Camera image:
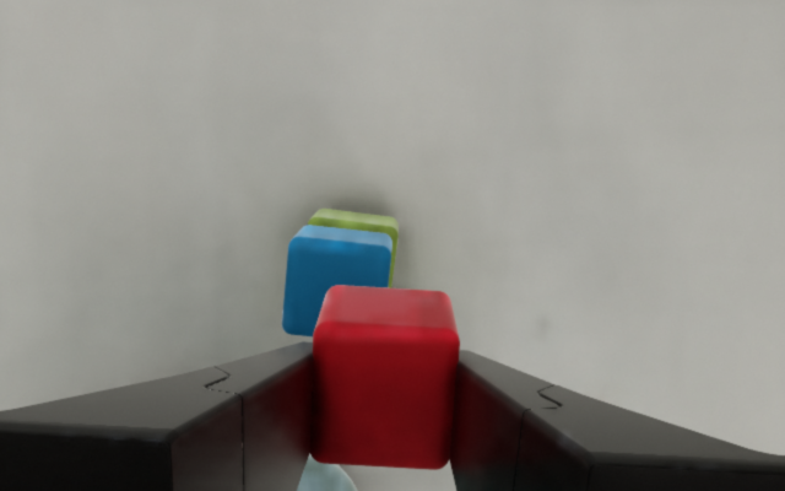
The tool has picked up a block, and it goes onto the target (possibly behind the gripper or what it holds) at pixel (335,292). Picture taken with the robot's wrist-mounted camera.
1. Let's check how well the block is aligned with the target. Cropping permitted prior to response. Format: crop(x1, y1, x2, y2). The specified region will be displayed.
crop(220, 181, 530, 491)
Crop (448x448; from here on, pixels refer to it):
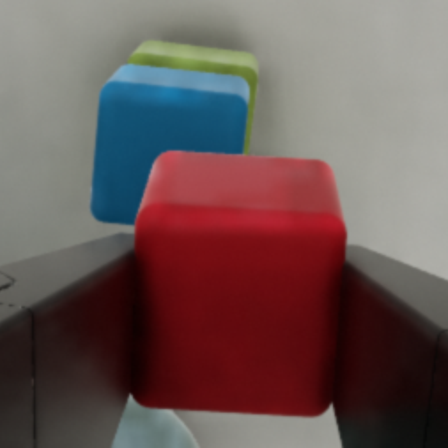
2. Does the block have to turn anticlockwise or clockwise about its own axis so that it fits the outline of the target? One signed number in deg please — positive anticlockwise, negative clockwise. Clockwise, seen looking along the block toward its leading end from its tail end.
-3.2
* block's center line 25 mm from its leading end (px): (235, 317)
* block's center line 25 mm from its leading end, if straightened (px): (236, 302)
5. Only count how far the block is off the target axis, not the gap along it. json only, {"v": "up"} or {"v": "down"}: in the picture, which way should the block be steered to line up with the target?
{"v": "up"}
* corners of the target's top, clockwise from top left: (101, 84), (246, 101), (230, 237), (89, 221)
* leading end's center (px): (239, 239)
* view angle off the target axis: 14.0 degrees
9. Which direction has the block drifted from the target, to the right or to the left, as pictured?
It has drifted to the right.
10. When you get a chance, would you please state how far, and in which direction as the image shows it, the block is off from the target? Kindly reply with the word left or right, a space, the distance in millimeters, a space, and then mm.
right 13.4 mm
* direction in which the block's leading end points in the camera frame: [0.01, -0.24, 0.97]
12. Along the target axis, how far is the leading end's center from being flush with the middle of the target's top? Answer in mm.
Can't tell exactly when looking along the axis: roughly 34 to 54 mm. A look from the side would settle it.
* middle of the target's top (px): (167, 161)
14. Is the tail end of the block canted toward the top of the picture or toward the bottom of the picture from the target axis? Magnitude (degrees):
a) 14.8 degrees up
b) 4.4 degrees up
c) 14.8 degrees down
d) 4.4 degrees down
d
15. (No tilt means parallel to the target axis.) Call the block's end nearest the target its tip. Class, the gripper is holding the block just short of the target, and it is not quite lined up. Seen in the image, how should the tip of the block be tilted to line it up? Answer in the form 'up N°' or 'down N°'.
down 4.4°
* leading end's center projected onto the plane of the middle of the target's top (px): (243, 176)
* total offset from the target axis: 13.6 mm
